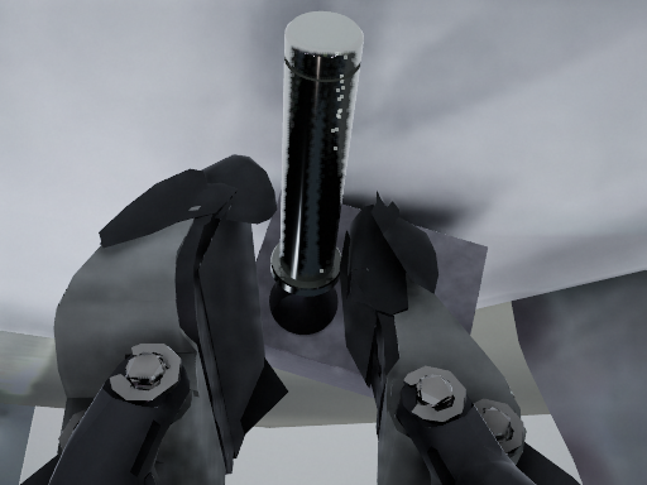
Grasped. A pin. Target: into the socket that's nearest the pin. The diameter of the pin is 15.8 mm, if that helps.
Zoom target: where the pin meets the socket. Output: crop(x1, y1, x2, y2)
crop(170, 50, 510, 390)
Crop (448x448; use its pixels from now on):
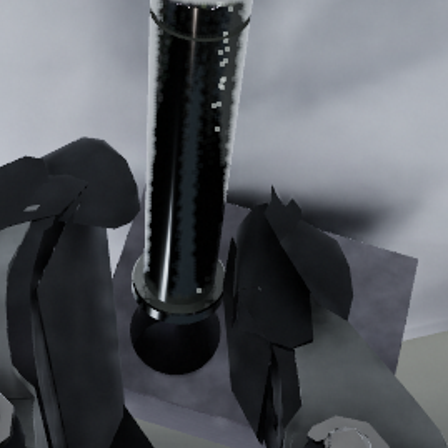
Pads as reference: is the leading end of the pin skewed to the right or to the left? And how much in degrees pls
4 degrees left
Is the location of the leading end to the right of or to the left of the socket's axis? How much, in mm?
1 mm left
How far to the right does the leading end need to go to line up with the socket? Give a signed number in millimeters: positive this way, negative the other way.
1
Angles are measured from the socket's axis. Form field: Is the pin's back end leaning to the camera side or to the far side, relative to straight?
The back end leans 19° to the far side.
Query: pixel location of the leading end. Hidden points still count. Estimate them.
(178, 287)
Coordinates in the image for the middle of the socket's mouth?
(175, 330)
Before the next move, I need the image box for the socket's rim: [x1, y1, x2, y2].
[130, 287, 220, 375]
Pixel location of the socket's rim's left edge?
(130, 324)
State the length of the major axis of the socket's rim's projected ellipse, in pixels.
91
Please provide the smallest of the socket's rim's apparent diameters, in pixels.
87
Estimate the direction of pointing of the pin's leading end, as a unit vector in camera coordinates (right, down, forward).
[-0.07, 0.64, 0.77]
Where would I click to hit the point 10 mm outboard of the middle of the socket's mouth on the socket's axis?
(177, 316)
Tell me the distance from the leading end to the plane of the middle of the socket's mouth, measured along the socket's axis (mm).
27
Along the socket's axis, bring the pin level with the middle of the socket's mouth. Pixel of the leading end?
(173, 329)
